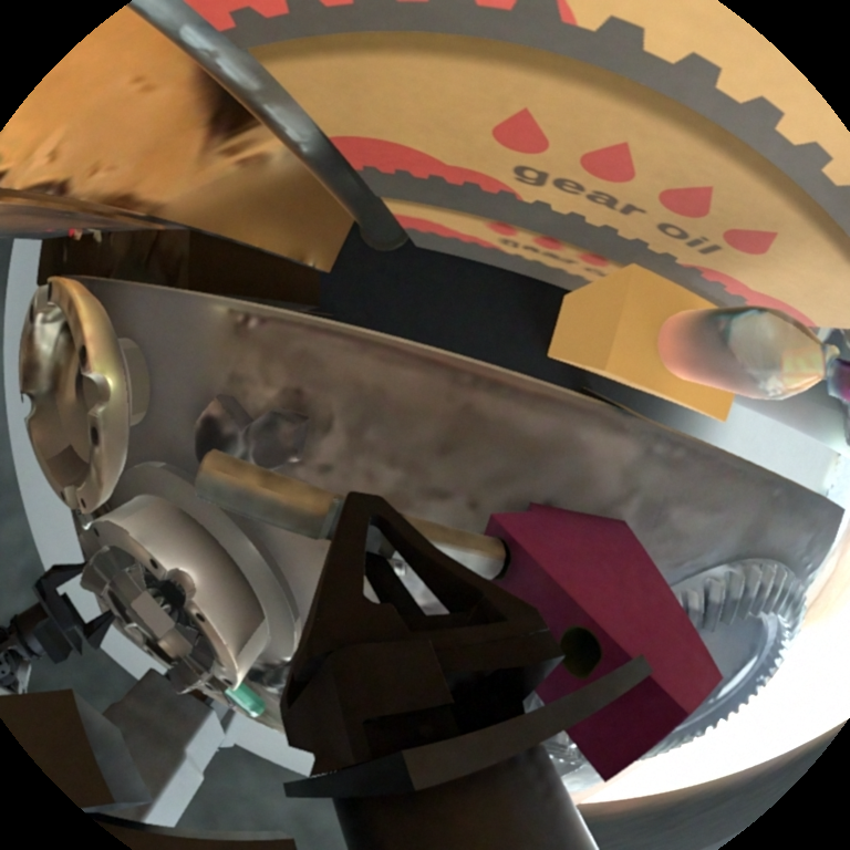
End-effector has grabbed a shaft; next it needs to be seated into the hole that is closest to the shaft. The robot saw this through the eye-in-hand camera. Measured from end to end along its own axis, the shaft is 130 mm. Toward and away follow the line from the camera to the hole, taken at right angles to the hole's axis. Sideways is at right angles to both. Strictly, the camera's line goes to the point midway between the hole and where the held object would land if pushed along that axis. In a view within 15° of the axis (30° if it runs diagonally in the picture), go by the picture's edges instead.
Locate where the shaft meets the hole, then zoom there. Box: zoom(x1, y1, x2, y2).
zoom(280, 420, 540, 680)
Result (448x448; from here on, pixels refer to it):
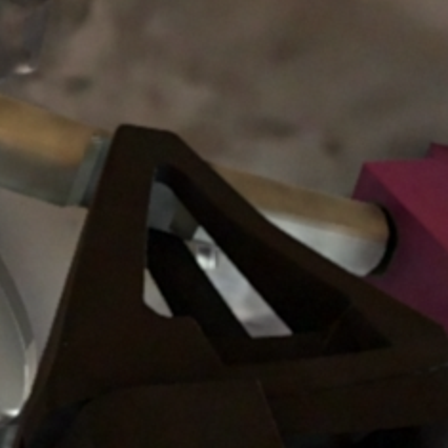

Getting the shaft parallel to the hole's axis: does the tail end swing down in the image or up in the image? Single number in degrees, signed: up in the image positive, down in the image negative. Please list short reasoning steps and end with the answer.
Leading end at (368, 241)
50 mm back along its center line: (196, 200)
If it were straight, that would be at (191, 255)
The difference has a component of 54.4 px up in the image
At about 4.17 px/mm, that's 54.4 / 4.17 = 13.0 mm
Its tail end leans asin(13.0 / 50) = 15° that way, so its leading end points down in the image
Answer: -15

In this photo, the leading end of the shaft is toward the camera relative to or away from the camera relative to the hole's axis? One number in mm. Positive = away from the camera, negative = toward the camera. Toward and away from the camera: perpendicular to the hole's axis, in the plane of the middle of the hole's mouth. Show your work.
Leading end at (368, 241), hole at (374, 239)
Gap along the axis ≈ 3.6 mm
Pushed straight in, it lands at (379, 239)
Its miss has a component of 4.4 px toward the camera
Scale that way ≈ 2.13 px/mm
Offset = 4.4 / 2.13 = 2.1 mm
Answer: -2.1
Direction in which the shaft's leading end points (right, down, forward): [0.89, 0.34, 0.30]
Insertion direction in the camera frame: [0.91, 0.10, 0.40]
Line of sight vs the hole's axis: 54°
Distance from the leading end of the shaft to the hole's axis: 2.1 mm
